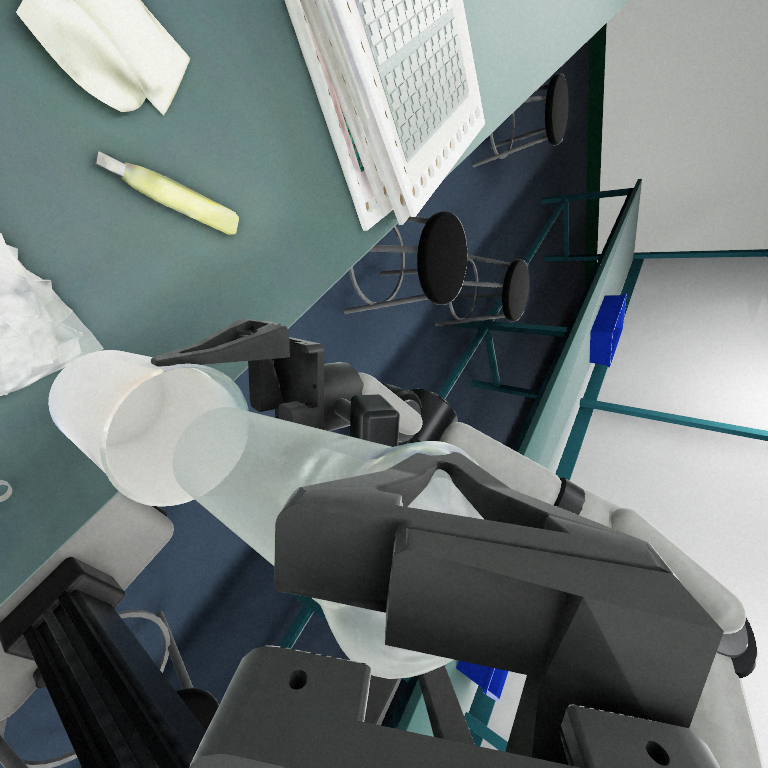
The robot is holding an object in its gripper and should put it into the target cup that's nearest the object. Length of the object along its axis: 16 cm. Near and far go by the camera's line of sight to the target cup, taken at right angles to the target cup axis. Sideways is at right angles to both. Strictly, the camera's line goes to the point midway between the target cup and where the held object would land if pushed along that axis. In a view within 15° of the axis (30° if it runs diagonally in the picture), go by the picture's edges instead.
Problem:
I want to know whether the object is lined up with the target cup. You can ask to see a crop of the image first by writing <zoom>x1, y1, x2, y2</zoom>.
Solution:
<zoom>0, 300, 360, 660</zoom>
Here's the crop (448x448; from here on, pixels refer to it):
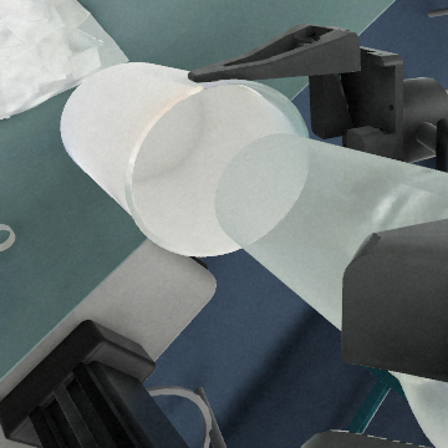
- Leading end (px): [273, 188]
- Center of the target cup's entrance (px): [232, 168]
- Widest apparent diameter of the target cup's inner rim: 189 px
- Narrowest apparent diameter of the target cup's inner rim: 153 px
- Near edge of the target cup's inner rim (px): [152, 127]
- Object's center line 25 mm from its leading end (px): [306, 205]
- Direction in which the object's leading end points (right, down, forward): [-0.81, -0.18, 0.56]
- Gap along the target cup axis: 3.19 cm
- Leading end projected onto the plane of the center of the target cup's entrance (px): [238, 171]
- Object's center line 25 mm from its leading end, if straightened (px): [304, 205]
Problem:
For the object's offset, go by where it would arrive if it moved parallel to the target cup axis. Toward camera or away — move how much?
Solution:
3.5 mm toward the camera.
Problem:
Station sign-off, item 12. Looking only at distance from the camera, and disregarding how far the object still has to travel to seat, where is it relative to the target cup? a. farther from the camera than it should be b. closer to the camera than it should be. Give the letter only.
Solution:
a
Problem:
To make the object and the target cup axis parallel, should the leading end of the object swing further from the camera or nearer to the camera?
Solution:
Further
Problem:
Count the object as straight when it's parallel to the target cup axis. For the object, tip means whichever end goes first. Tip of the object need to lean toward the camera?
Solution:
No
